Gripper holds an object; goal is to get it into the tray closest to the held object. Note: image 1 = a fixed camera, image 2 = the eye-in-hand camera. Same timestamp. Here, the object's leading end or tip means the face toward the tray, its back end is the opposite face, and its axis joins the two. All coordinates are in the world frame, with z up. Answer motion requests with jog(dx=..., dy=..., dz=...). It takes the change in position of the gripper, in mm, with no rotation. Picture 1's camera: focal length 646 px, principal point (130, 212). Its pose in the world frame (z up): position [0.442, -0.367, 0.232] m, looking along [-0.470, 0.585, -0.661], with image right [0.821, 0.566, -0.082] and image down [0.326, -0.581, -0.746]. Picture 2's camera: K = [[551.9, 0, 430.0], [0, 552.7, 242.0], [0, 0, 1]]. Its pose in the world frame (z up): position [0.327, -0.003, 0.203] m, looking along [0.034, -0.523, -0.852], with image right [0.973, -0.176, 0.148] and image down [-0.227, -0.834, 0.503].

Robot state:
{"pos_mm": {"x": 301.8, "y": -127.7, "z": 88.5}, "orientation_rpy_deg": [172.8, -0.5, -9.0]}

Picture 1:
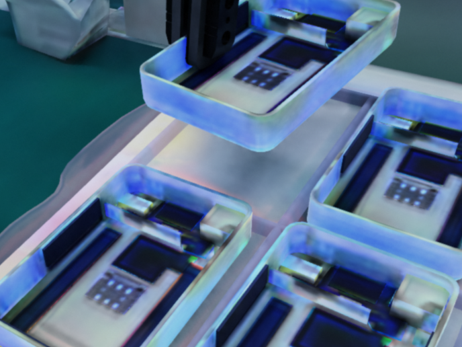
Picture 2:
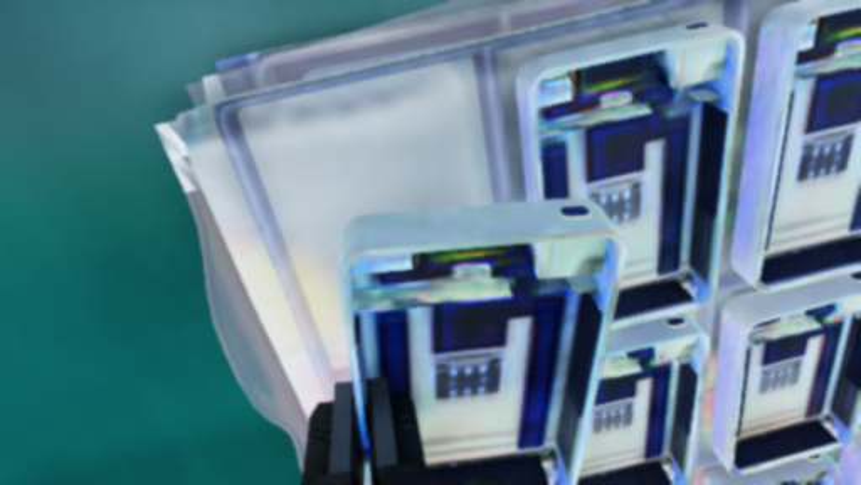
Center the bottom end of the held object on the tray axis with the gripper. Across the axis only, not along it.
jog(dx=-14.5, dy=16.9, dz=0.0)
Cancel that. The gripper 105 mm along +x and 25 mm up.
jog(dx=105.0, dy=0.0, dz=25.0)
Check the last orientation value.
[172.8, -0.5, -9.0]
